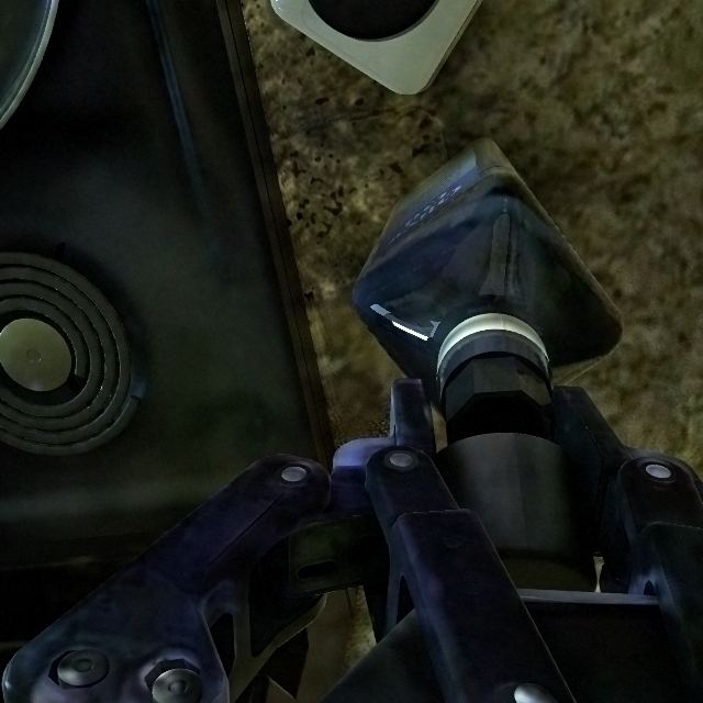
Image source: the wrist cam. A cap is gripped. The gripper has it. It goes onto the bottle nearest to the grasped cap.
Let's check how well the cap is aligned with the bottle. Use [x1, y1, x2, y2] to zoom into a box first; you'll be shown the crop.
[330, 320, 650, 640]
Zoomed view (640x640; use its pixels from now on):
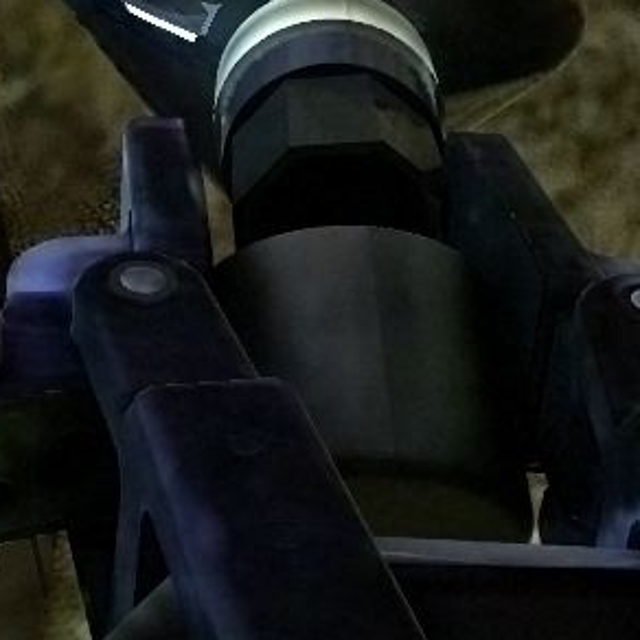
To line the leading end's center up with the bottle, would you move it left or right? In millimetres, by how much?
right, 1.7 mm
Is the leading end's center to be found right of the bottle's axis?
no
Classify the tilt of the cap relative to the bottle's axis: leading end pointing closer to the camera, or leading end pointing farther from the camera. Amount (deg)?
closer, 27 degrees
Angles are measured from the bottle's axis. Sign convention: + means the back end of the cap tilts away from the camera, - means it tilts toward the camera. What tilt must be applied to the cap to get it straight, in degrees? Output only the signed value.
-27
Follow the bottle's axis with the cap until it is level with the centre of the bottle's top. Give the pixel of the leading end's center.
(328, 246)
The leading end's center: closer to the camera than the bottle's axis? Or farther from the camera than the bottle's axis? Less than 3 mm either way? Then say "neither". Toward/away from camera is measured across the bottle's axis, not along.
neither
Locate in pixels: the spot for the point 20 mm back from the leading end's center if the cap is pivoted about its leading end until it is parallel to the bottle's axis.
(349, 424)
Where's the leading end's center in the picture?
(336, 314)
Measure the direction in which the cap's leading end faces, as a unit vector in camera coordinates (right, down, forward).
[0.05, -0.73, 0.68]
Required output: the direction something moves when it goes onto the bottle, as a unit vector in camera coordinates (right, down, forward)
[0.13, -0.35, 0.93]
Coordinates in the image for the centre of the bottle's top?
(342, 242)
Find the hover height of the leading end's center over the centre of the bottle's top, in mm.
15.6 mm
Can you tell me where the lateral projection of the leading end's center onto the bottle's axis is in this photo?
(352, 310)
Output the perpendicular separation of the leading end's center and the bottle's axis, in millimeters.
1.7 mm
